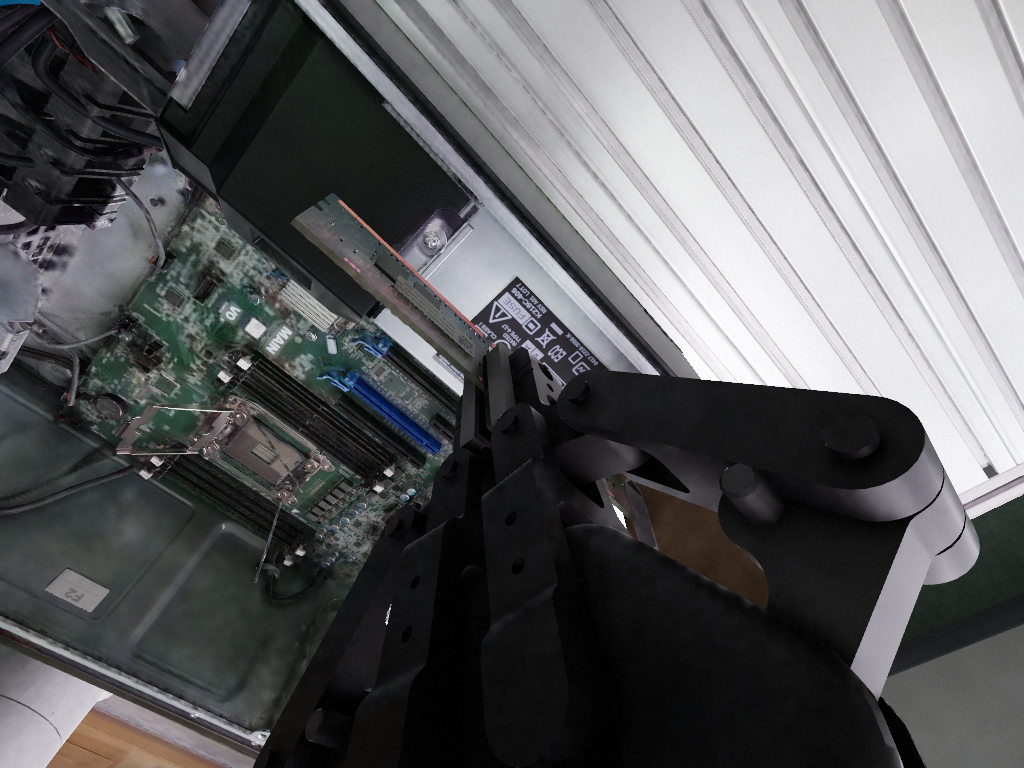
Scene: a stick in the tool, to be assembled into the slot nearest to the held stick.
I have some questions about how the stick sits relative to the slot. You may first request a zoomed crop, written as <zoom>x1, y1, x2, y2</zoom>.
<zoom>380, 270, 740, 630</zoom>
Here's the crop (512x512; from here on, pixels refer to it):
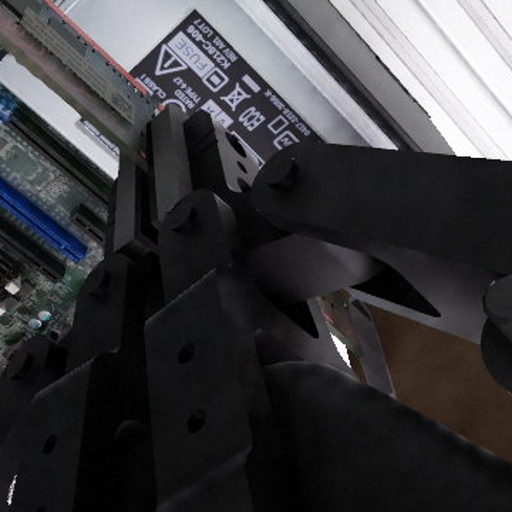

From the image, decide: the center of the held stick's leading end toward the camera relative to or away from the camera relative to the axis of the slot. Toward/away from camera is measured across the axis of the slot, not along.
Away

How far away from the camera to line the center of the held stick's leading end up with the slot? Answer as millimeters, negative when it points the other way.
-10.9

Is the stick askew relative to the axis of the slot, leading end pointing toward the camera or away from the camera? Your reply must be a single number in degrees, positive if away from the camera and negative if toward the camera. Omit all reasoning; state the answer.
6

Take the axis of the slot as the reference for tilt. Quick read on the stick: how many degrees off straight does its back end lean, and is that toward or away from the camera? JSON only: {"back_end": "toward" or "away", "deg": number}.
{"back_end": "toward", "deg": 6}

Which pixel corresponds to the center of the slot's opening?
[368, 344]

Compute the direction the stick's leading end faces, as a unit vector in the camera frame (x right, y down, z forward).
[0.67, 0.61, 0.42]

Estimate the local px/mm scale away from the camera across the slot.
2.8

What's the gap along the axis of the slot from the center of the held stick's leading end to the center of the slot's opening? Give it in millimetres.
3.1 mm

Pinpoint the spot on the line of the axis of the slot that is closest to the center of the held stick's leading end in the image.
[360, 337]

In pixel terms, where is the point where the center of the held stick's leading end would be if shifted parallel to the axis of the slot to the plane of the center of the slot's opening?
[354, 317]

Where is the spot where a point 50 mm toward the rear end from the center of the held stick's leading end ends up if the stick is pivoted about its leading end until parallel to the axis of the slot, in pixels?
[212, 186]
